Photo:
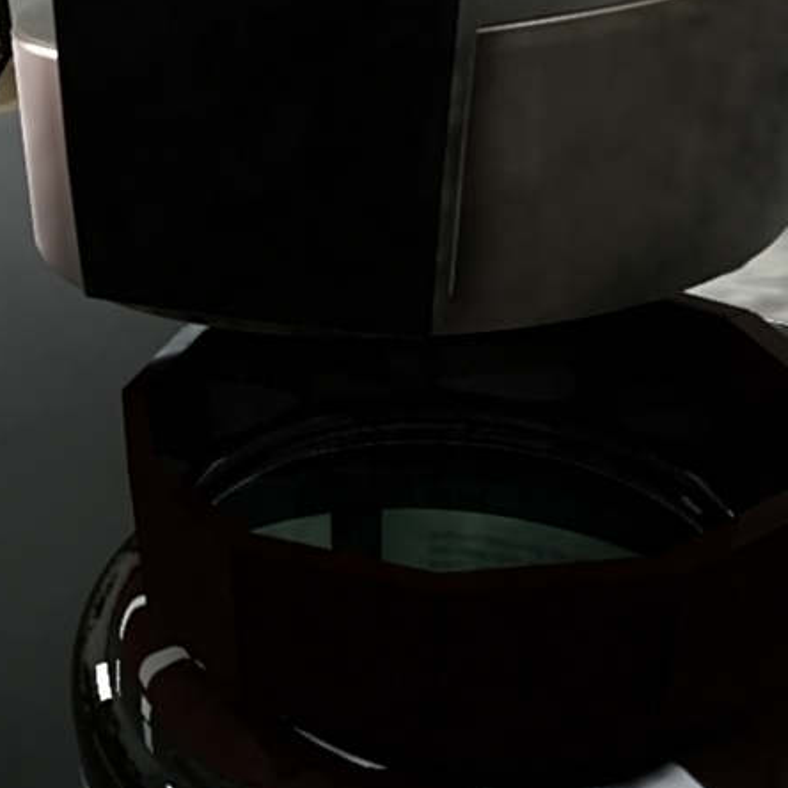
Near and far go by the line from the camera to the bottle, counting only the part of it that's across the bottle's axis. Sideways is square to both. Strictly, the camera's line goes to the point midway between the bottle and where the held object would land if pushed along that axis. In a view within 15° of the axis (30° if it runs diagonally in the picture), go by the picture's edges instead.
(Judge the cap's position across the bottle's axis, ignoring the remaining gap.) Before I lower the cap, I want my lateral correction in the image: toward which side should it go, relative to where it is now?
The right.
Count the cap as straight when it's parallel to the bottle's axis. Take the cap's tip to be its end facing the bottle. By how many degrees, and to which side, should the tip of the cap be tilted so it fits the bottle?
3° to the right
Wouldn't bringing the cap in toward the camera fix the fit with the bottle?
Yes
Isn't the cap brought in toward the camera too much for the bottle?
No
